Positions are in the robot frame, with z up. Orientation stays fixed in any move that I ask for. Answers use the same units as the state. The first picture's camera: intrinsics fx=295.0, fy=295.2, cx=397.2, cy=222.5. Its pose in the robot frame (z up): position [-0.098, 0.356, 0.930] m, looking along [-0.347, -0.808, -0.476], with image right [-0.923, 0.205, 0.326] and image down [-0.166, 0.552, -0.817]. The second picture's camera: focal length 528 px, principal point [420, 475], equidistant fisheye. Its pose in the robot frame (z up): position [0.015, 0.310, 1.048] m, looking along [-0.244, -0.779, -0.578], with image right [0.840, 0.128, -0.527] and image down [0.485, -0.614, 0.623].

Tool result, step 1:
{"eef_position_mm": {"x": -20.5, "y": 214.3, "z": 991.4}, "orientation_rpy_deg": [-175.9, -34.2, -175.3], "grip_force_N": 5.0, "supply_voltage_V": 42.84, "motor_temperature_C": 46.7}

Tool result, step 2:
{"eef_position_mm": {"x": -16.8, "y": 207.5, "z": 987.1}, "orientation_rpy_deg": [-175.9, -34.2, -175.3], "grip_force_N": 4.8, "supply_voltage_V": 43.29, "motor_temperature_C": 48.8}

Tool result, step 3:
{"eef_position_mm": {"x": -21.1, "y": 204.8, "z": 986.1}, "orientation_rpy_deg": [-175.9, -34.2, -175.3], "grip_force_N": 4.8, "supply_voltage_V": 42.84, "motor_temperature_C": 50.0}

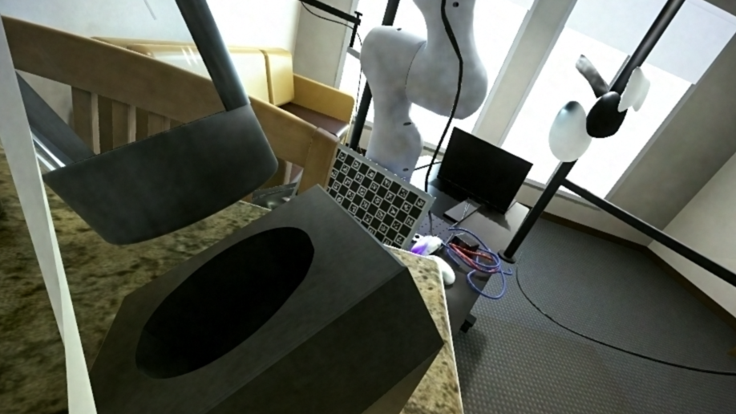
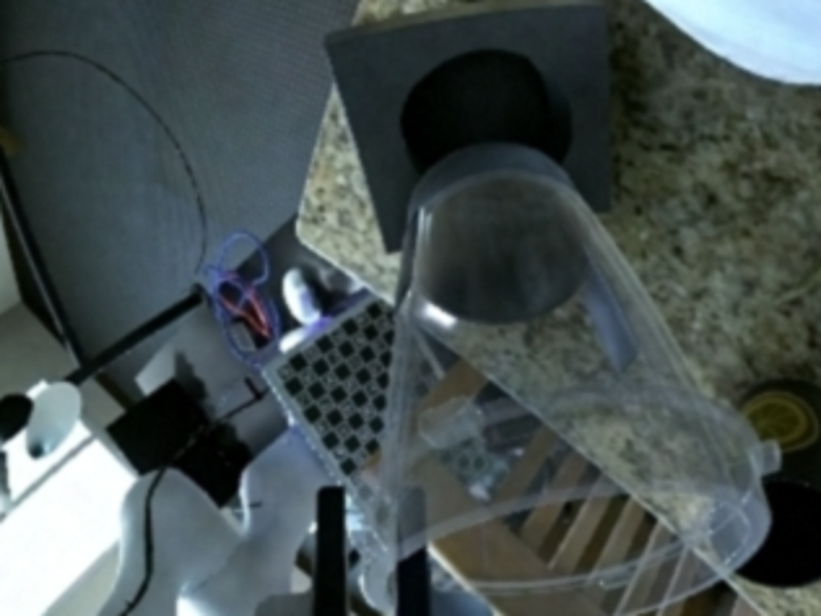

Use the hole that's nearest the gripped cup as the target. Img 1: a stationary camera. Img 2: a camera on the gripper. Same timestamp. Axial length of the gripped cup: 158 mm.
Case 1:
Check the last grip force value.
4.8 N

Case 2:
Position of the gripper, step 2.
{"x": -16.8, "y": 207.5, "z": 987.1}

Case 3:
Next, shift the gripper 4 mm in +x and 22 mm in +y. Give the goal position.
{"x": -17.1, "y": 226.8, "z": 986.1}
